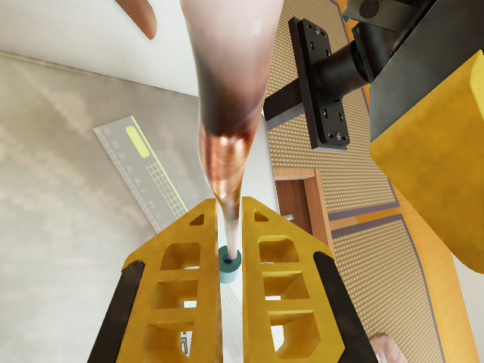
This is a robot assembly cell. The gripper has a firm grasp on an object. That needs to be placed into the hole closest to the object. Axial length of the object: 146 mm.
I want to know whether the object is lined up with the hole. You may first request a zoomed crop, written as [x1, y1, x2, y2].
[180, 220, 280, 320]
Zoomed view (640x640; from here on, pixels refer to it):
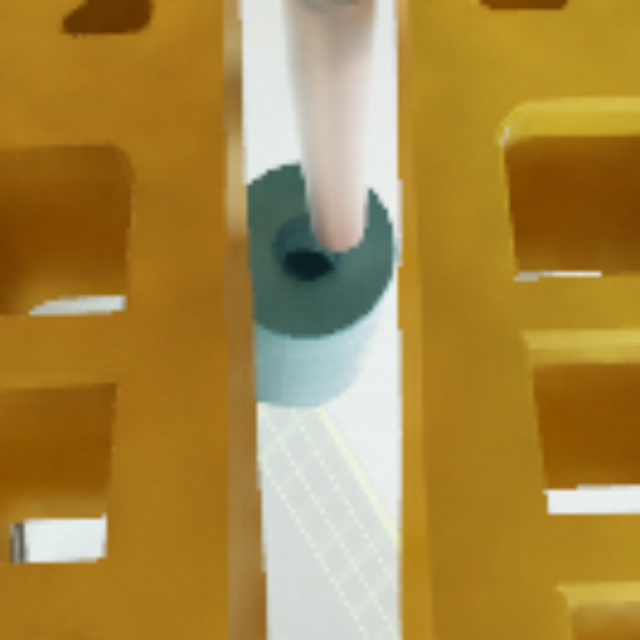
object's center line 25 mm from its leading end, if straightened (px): (349, 152)

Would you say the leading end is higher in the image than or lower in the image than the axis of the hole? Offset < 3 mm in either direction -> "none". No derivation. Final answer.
none

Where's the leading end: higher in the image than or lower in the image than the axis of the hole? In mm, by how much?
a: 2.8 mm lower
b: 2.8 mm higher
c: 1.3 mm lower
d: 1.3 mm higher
d
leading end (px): (337, 231)
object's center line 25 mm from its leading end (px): (346, 153)

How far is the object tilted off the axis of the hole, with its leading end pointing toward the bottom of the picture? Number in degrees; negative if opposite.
0
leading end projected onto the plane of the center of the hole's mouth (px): (337, 233)
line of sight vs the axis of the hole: 14 degrees
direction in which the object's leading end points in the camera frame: [-0.06, 0.50, 0.87]
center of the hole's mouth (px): (307, 247)

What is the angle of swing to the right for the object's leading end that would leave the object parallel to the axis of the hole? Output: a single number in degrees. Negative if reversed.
-1
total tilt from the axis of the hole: 1 degree
